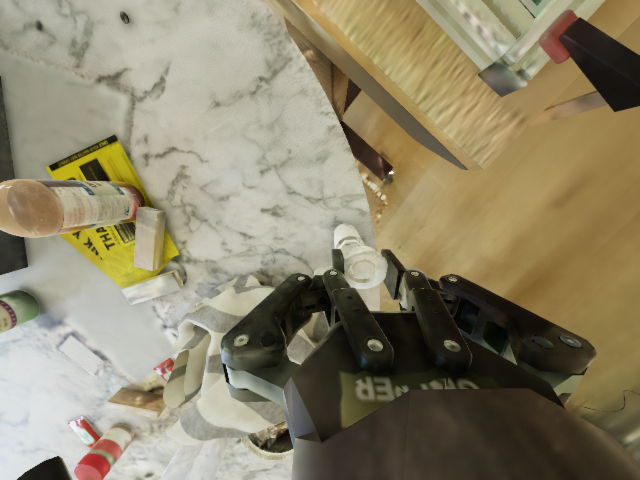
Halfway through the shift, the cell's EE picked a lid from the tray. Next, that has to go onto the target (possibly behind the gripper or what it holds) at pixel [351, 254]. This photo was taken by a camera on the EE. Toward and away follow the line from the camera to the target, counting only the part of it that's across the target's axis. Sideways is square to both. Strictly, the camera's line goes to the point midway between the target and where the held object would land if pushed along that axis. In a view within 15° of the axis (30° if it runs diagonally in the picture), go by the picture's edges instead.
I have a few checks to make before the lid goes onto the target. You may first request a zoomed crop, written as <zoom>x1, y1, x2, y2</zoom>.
<zoom>330, 190, 430, 290</zoom>
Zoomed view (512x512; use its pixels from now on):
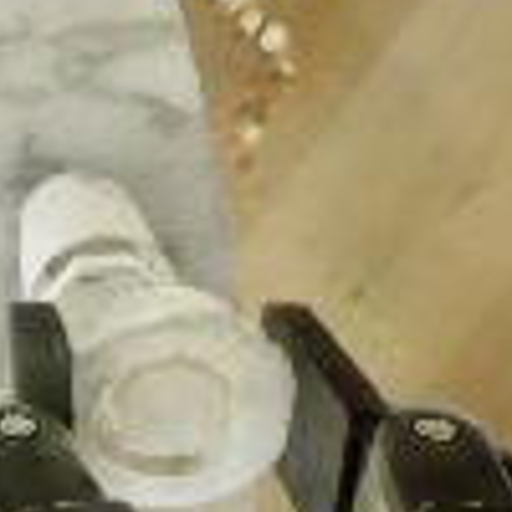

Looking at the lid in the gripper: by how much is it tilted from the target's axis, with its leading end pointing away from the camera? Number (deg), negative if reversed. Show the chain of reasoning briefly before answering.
If it were straight, the lid would be seen about 21° from end-on
It's seen about 39° from end-on
Its tail end leans 39 - 21 = 18° farther from the camera, so its leading end points closer to the camera
Answer: -18

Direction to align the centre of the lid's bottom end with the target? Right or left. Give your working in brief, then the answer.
Leading end at [159, 364], target at [109, 329]
Gap along the axis ≈ 21.9 mm
Pushed straight on, it lands at [142, 320]
Its miss has a component of 33.4 px right
Scale that way ≈ 5.99 px/mm
Offset = 33.4 / 5.99 = 5.6 mm
Answer: left
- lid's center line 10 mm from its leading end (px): [170, 408]
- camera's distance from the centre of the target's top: 18.9 cm
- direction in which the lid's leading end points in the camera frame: [0.01, -0.54, 0.84]
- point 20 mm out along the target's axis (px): [121, 369]
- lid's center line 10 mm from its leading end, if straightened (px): [169, 388]
